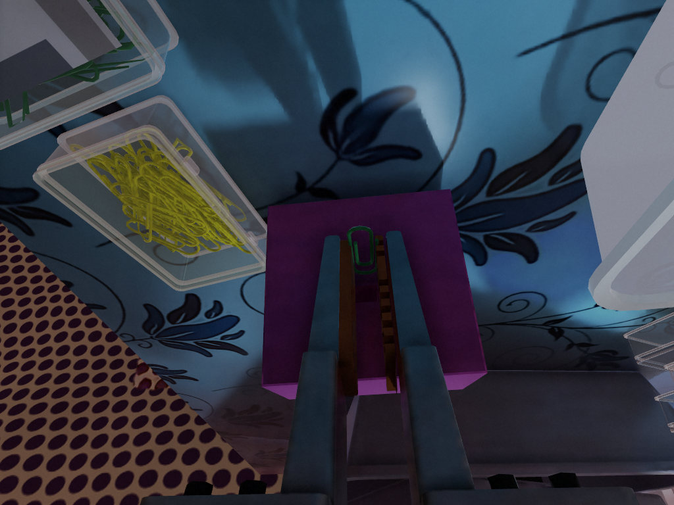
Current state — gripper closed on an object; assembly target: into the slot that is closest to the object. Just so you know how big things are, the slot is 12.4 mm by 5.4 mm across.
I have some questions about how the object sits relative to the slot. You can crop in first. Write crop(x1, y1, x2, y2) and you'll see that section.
crop(310, 200, 440, 330)
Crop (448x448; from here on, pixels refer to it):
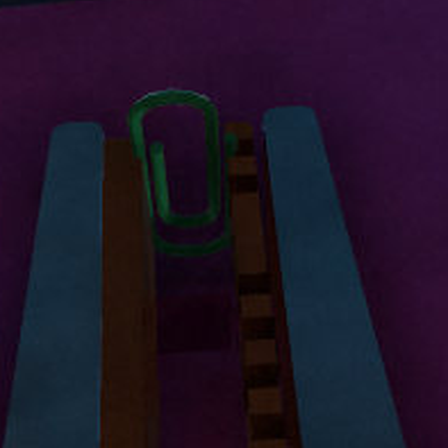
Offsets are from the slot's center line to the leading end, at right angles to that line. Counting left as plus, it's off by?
-2.8 mm
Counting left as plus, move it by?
2.8 mm
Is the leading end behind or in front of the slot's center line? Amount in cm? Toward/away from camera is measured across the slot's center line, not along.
0.61 cm behind
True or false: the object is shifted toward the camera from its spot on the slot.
False
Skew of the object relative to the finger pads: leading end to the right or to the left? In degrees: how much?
1 degree left
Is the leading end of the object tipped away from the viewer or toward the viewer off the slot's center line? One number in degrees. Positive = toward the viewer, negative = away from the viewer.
1
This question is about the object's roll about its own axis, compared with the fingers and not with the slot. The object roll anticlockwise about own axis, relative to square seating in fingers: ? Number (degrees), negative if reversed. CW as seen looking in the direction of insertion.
-1
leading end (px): [192, 253]
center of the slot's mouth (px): [169, 324]
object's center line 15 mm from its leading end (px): [186, 180]
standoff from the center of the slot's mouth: 0.14 cm
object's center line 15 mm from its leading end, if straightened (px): [185, 182]
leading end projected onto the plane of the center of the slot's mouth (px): [192, 258]
